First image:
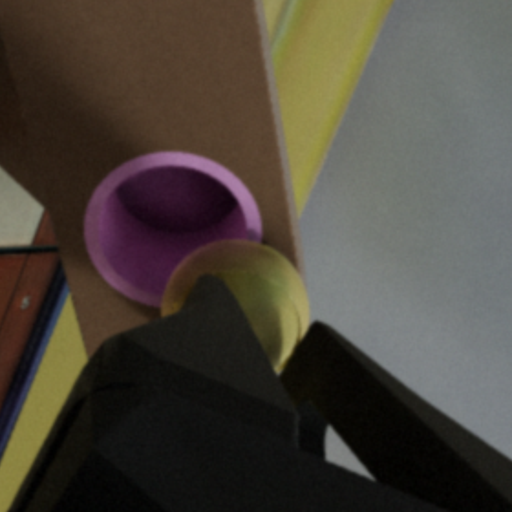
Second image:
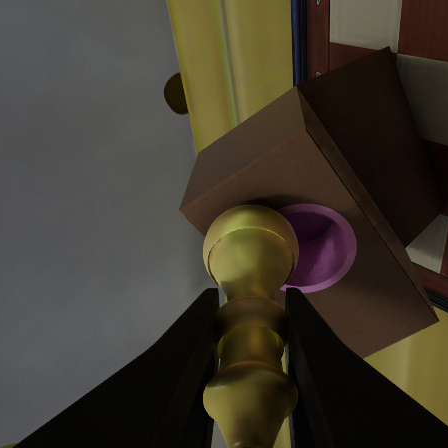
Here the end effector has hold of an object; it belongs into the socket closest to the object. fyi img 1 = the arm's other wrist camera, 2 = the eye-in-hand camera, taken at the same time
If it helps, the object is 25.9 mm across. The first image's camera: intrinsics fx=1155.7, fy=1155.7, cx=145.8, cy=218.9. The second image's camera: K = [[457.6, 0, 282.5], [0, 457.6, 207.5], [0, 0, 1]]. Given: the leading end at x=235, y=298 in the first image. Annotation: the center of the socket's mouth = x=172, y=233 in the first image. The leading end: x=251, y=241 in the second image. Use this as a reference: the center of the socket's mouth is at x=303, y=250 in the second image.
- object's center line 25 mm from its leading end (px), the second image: x=251, y=301
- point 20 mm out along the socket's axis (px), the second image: x=308, y=294
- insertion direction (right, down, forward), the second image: [-0.03, -0.48, 0.88]
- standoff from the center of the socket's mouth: 3.4 mm
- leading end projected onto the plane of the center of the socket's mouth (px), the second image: x=251, y=235
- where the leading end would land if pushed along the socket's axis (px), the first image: x=235, y=289
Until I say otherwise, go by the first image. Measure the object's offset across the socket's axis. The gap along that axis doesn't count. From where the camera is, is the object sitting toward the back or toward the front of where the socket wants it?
back
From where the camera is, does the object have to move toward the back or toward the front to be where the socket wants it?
front
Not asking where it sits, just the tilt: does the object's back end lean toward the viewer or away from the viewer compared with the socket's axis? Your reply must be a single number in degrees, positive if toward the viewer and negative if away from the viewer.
2
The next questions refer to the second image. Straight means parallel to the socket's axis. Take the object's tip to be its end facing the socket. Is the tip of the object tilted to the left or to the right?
The tip is tilted to the left.
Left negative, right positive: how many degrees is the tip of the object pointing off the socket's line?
-2°
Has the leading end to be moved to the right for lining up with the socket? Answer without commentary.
yes
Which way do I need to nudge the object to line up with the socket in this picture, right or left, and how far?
Right, 14.8 mm
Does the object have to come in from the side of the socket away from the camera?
No
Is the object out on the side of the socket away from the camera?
No
